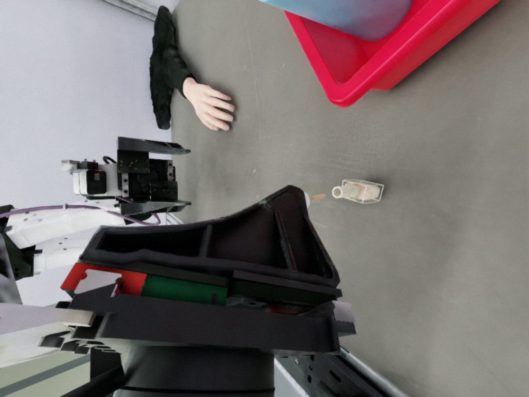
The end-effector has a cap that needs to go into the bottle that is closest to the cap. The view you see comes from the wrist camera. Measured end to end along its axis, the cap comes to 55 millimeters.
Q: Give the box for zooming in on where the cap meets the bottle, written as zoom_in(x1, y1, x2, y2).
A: zoom_in(280, 140, 380, 240)
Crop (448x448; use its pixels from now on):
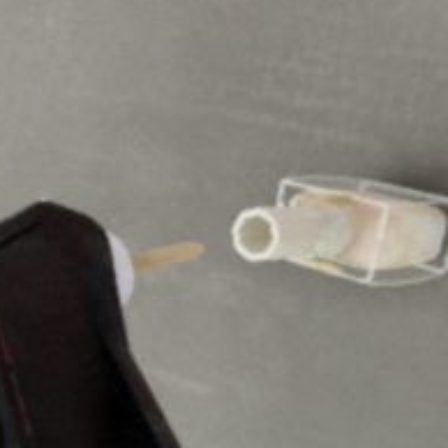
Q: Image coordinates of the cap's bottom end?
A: (198, 248)
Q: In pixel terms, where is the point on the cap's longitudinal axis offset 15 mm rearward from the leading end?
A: (147, 260)
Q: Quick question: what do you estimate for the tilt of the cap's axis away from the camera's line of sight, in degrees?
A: 39
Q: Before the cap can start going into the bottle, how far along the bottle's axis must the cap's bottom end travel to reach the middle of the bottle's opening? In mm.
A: 18.4 mm
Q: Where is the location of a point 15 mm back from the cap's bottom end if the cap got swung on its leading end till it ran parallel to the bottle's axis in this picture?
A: (149, 252)
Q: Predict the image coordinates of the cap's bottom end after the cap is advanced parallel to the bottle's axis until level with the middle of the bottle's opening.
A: (253, 244)
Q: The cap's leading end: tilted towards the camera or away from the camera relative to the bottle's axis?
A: Towards
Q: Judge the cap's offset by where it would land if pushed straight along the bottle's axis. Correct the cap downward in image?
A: No
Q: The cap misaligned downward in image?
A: Yes
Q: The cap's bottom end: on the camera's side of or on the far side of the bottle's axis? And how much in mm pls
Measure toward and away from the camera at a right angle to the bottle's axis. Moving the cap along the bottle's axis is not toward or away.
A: 0.7 mm to the far side
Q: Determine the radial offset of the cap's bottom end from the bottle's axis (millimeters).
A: 2.0
